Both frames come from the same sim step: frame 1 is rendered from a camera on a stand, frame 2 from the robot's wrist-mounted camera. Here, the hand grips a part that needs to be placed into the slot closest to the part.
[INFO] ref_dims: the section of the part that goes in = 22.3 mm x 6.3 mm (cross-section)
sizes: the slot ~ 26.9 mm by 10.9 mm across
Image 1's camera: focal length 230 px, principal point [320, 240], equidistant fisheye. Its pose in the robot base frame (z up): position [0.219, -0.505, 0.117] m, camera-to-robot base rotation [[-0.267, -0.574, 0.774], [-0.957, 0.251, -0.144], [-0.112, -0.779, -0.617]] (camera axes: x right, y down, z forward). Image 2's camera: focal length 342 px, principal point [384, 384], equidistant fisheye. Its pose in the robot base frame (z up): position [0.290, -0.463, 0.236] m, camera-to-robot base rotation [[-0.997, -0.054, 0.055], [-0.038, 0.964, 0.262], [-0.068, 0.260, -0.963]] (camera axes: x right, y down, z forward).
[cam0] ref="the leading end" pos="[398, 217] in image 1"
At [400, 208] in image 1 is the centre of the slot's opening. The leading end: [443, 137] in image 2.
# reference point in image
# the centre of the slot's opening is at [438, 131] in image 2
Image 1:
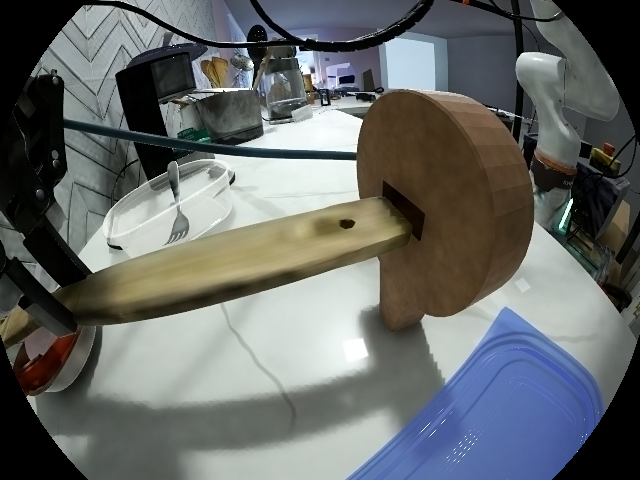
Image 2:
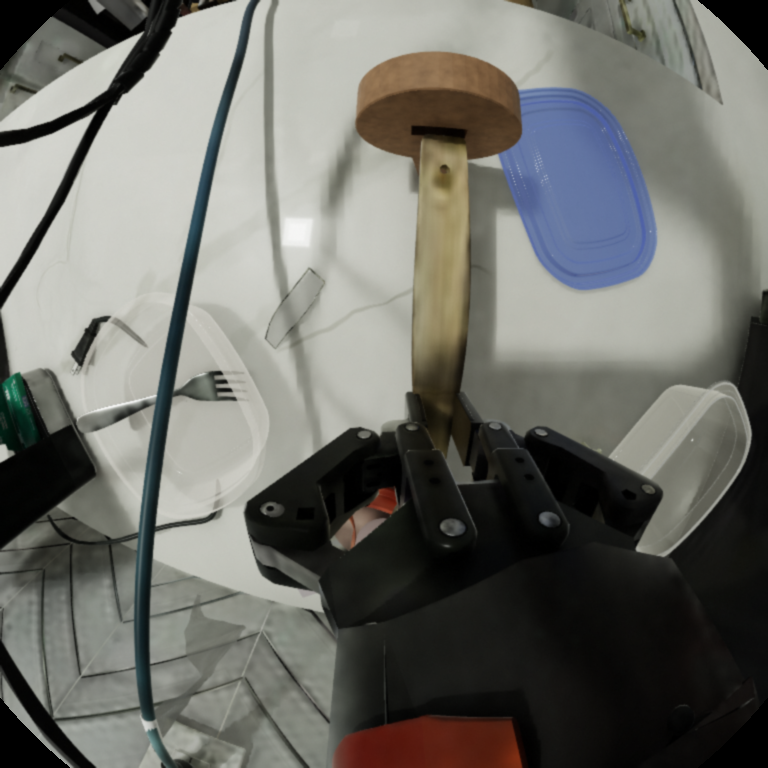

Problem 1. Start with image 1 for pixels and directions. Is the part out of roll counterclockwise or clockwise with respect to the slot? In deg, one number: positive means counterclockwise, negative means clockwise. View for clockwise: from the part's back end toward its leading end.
-5.2
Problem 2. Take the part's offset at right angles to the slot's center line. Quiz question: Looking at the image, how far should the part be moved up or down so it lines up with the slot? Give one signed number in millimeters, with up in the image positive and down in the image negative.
+3 mm
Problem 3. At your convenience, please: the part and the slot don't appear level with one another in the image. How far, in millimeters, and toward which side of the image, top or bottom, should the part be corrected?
Toward the top, 3 mm
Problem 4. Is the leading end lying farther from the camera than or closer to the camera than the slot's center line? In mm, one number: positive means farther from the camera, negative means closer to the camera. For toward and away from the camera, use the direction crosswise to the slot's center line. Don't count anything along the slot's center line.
-1
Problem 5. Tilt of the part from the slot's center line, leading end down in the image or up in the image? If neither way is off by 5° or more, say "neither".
neither
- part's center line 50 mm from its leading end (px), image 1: [251, 252]
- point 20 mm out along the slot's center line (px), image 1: [348, 221]
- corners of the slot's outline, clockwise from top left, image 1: [382, 179], [425, 213], [420, 242], [382, 204]
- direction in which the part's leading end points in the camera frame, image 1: [0.96, -0.23, 0.13]
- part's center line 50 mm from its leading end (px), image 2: [439, 230]
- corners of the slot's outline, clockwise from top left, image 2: [410, 125], [467, 129], [464, 138], [410, 134]
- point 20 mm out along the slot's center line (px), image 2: [438, 167]
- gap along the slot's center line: 2 mm
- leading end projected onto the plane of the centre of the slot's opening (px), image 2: [443, 133]
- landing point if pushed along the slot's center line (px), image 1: [404, 216]
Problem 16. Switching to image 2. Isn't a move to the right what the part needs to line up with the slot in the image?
No
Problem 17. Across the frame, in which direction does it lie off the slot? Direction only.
right
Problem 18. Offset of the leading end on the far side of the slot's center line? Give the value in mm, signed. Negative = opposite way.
2
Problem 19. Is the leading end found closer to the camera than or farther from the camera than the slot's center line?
farther
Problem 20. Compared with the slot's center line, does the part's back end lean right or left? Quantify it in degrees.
left, 1.3°
